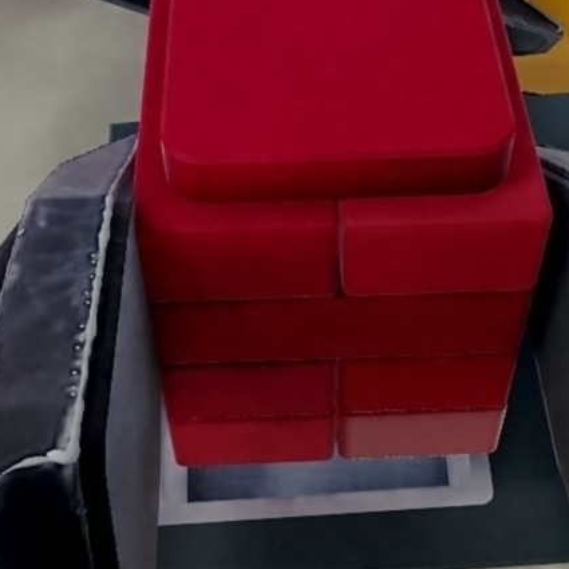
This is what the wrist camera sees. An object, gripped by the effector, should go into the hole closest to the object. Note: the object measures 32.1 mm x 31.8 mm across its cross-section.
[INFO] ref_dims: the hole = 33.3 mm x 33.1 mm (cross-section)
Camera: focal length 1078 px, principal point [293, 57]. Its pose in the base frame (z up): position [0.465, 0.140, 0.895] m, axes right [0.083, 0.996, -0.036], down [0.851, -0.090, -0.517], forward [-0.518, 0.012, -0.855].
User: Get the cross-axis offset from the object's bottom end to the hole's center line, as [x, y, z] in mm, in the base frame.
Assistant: [-0.1, -2.3, 0.0]
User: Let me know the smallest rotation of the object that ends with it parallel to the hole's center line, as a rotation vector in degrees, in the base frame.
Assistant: [2, 15, 0]
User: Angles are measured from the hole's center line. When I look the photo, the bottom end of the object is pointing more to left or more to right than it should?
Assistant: left
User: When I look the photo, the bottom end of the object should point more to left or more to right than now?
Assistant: right
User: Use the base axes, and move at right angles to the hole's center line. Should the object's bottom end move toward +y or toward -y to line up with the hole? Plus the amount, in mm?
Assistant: -y, 2 mm
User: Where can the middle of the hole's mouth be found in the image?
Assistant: [307, 341]
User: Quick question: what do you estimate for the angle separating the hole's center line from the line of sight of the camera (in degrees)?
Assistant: 16°
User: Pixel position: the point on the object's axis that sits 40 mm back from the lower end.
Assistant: [330, 61]
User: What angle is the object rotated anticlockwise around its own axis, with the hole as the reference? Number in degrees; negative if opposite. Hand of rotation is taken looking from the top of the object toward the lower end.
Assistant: -1
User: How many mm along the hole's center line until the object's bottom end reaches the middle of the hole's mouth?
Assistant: 7 mm
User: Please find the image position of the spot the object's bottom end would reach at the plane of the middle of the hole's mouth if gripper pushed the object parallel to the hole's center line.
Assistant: [327, 340]
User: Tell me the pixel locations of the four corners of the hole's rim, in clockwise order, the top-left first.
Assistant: [163, 217], [434, 199], [472, 484], [161, 505]
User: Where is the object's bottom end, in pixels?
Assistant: [327, 323]
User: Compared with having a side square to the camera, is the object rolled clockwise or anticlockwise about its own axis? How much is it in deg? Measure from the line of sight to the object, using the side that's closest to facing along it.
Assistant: anticlockwise, 4°
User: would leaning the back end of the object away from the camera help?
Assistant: no
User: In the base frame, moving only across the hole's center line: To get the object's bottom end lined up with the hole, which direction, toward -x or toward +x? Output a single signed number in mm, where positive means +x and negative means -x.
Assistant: 0
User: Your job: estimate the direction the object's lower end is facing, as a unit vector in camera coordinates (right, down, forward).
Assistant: [0.01, 0.72, 0.69]
